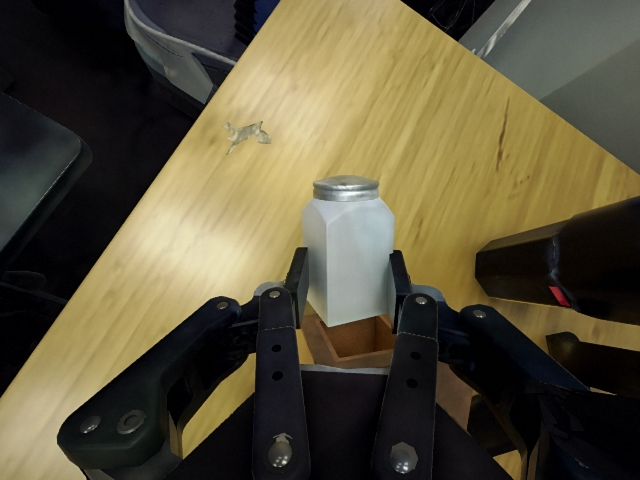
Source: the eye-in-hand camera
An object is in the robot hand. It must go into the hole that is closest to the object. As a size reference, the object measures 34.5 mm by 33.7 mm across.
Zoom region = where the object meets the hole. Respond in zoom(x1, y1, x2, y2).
zoom(220, 80, 550, 410)
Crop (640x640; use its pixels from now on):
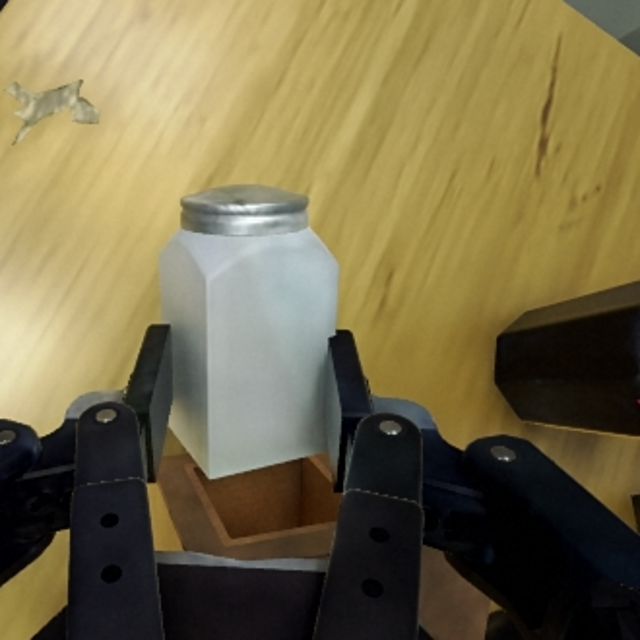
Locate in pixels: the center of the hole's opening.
(271, 490)
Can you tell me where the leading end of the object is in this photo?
(242, 436)
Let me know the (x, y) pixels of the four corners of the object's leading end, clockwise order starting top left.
(163, 421), (268, 401), (331, 452), (209, 481)
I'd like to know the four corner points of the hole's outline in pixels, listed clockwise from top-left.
(192, 467), (303, 452), (362, 516), (230, 539)
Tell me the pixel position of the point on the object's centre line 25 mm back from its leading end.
(243, 351)
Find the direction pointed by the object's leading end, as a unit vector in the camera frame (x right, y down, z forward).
[0.02, 0.96, 0.29]
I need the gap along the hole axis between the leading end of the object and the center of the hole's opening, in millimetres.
16.4
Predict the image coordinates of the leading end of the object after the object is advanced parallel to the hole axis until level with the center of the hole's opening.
(241, 488)
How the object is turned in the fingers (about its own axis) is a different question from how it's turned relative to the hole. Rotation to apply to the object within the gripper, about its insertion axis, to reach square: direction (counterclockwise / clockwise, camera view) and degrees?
clockwise, 27.4°
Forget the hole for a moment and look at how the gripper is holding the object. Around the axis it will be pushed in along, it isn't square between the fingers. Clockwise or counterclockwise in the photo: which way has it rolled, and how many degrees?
counterclockwise, 27.4 degrees
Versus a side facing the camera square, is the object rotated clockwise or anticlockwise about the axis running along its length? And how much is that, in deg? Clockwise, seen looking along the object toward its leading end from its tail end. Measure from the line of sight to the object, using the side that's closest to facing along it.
26.3° anticlockwise
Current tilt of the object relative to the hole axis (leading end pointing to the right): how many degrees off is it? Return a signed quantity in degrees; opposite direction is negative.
1.0
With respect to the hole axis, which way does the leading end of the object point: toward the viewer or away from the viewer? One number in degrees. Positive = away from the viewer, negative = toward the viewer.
1.5
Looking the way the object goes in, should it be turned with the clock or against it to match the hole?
With it
